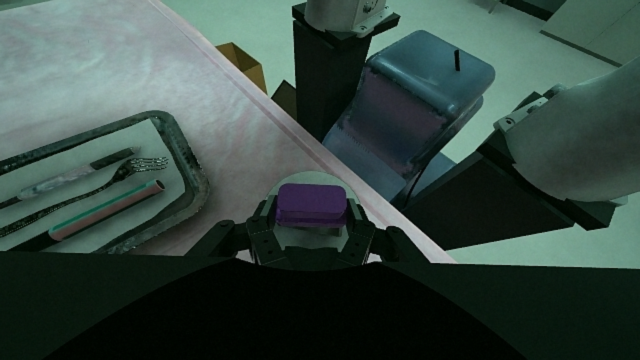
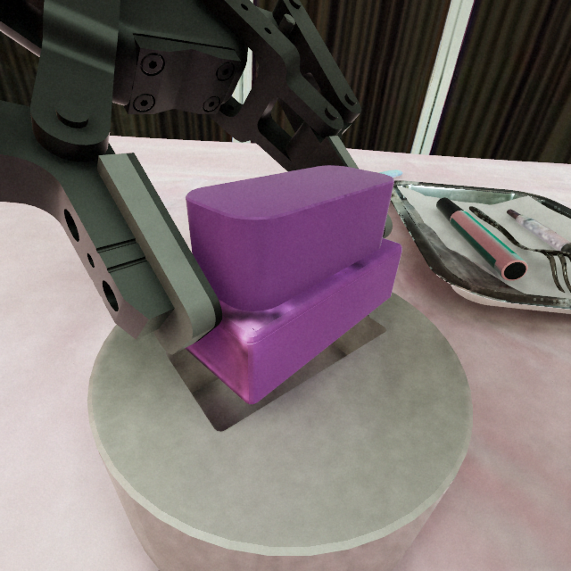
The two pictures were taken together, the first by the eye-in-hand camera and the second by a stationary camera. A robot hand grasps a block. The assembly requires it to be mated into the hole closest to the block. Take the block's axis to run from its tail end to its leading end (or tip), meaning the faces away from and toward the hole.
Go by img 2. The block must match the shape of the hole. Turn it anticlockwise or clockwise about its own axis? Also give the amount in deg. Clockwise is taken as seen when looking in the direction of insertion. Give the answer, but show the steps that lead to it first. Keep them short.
Across its leading end, its midline runs from [259, 293] to [338, 338]
Matched to the hole, that would run from [264, 291] to [333, 342]
So it's rolled about 8° anticlockwise
=> 8° clockwise
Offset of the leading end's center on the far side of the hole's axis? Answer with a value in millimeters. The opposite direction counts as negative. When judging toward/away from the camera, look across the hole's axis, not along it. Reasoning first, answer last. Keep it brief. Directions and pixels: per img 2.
Img 2: leading end at [295, 314], hole at [284, 339]
Img 1: leading end at [311, 211], hole at [312, 215]
Let g be the gap along the axis, d the offset away from img 2's camera, and s the offset to the right in img 2
s ≈ 2.6 mm
In img 2 it looks 7.8 mm out along the axis: 0.75 g + 0.67 d - 0.01 s = 7.8
In img 1 it looks 4.5 mm out along the axis: 0.29 g - 0.68 d + 0.68 s = 4.5
Solving: g = 10.2 mm, d = 0.3 mm
=> 0.3
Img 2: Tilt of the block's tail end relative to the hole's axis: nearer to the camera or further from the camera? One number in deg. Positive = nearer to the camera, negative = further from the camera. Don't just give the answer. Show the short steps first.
Leading end at [295, 314]
30 mm back along its center line: [302, 217]
If it were straight, that would be at [304, 218]
The difference has a component of 1.0 px further from the camera
At about 1.4 px/mm, that's 1.0 / 1.4 = 0.7 mm
Its tail end leans asin(0.7 / 30) = 1° that way, so its leading end points nearer to the camera
=> -1
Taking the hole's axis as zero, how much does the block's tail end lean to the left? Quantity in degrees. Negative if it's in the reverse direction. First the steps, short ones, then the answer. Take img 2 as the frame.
Leading end at [295, 314]
30 mm back along its center line: [302, 217]
If it were straight, that would be at [304, 218]
The difference has a component of 2.4 px to the left
At about 3.99 px/mm, that's 2.4 / 3.99 = 0.6 mm
Its tail end leans asin(0.6 / 30) = 1° that way, so its leading end points to the right
=> 1
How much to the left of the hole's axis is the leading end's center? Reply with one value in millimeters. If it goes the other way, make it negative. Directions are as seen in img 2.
-2.6
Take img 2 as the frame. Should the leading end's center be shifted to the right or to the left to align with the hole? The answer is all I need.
left
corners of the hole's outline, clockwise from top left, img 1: [286, 195], [344, 206], [341, 237], [277, 225]
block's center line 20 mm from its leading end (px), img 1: [311, 204]
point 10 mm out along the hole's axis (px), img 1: [313, 212]
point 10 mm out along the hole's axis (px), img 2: [286, 314]
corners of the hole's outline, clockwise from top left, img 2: [163, 351], [321, 286], [388, 329], [218, 434]
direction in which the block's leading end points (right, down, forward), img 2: [-0.04, 0.86, 0.51]
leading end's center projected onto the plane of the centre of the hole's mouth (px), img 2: [292, 339]
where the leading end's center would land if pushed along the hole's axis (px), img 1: [310, 214]
